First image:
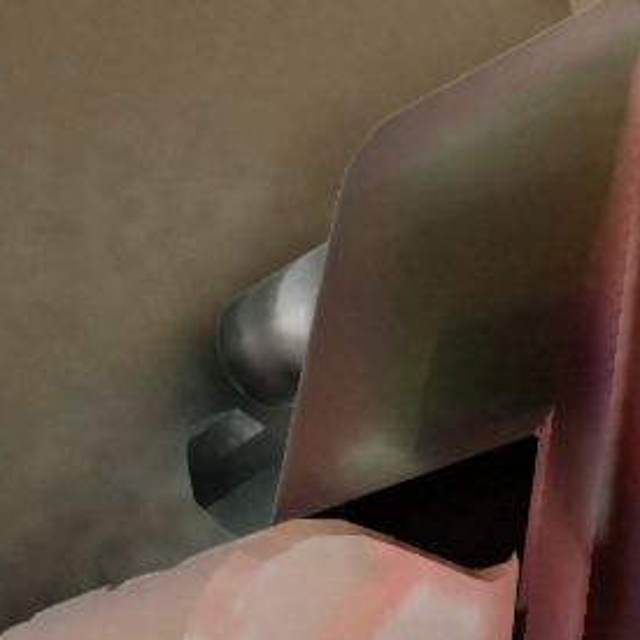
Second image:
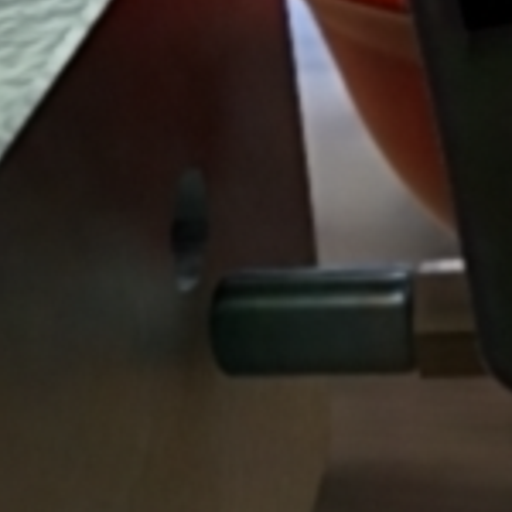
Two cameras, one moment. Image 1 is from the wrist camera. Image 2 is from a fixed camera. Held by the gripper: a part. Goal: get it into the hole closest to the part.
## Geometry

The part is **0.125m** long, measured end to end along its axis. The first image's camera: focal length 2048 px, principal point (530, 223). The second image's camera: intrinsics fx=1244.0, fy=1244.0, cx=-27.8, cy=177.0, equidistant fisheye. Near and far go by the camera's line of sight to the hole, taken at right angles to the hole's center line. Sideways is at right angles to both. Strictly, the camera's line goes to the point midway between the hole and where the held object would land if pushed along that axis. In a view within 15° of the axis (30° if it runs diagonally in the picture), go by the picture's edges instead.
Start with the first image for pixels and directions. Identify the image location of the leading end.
(260, 354)
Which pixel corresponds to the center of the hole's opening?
(244, 475)
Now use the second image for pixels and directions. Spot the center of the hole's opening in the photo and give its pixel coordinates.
(190, 229)
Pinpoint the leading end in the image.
(221, 325)
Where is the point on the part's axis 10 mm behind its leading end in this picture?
(374, 321)
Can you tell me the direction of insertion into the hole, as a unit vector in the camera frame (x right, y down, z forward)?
[-0.89, -0.03, 0.46]
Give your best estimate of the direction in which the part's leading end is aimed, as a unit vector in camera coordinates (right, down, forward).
[-0.87, 0.07, 0.49]
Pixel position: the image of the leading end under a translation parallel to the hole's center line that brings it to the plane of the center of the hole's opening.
(202, 324)
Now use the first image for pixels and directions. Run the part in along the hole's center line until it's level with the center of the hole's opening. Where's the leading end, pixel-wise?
(246, 363)
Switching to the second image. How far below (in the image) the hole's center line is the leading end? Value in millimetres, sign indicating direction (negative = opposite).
5.9
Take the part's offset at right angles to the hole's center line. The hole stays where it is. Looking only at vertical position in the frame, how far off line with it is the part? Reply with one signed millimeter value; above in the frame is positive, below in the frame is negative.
-5.9 mm
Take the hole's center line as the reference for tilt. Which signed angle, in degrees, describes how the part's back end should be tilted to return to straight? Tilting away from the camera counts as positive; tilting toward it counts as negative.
+3°
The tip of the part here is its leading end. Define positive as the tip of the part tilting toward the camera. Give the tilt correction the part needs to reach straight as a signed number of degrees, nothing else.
3
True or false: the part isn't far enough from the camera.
False
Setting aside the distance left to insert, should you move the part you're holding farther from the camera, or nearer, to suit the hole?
Nearer
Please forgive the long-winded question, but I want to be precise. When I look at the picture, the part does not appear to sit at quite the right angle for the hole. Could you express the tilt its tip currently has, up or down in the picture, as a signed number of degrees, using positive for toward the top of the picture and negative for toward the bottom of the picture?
-5°
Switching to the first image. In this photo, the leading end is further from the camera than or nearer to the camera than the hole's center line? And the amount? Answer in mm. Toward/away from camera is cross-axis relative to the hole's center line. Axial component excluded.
5.0 mm further
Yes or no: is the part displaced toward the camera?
No
